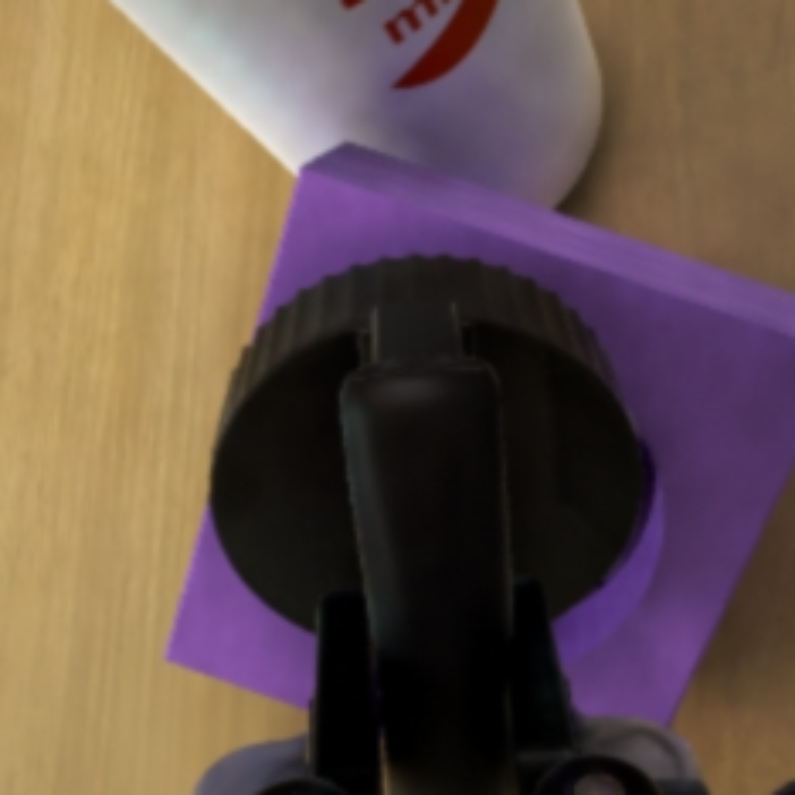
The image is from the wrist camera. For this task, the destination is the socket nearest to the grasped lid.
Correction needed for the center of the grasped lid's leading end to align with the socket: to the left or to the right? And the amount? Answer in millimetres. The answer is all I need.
Right, 13 mm
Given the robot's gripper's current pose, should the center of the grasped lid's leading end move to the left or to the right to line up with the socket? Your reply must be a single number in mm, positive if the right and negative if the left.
13
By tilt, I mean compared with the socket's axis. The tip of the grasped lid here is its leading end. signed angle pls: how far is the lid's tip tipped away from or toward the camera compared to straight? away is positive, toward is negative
-11.9°
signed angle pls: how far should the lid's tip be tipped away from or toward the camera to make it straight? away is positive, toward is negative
+11.9°
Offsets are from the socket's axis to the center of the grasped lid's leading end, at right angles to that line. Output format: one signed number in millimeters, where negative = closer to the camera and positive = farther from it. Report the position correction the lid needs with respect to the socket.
20
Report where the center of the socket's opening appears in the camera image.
[474, 519]
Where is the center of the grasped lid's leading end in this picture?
[422, 429]
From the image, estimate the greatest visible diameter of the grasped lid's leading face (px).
396 px
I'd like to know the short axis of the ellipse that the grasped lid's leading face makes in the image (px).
324 px
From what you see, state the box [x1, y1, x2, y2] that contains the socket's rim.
[293, 342, 663, 679]
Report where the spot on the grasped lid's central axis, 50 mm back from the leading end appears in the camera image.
[438, 648]
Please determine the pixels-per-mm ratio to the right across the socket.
5.3
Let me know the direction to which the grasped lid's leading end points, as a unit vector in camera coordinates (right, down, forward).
[-0.04, -0.52, 0.85]
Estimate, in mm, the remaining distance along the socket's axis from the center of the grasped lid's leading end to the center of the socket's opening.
11 mm
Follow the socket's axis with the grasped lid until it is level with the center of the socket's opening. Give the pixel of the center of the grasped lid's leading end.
[430, 407]
